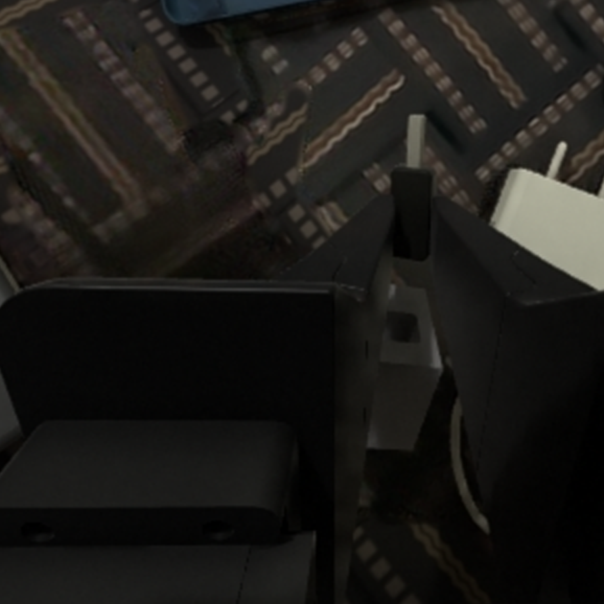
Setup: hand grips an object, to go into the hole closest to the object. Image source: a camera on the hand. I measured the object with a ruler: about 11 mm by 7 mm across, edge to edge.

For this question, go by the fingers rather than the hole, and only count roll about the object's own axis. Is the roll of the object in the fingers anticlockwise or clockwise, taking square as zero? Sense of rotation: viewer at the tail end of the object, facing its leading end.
Clockwise

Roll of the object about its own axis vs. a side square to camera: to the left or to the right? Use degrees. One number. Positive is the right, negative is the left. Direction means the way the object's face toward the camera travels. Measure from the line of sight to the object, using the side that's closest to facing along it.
-15.5

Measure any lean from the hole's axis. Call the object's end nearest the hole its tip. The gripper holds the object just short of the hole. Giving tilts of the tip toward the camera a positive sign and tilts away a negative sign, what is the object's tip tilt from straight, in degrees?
+10.7°

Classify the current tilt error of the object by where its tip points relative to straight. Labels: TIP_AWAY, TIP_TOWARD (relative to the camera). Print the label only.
TIP_TOWARD

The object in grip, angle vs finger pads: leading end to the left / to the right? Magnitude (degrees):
0.0°

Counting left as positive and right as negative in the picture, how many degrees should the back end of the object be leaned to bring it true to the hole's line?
-13.0°

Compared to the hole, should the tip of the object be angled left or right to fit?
Left.

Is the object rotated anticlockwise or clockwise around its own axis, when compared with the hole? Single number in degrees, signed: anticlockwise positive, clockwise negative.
-25.3

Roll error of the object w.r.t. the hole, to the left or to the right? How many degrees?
Left, 25.3°

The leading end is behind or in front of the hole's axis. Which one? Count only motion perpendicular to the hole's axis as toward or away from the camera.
Behind

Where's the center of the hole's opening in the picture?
(392, 325)

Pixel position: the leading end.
(409, 255)

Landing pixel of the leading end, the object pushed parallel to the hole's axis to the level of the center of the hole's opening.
(395, 304)

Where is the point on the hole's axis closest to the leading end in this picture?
(408, 274)
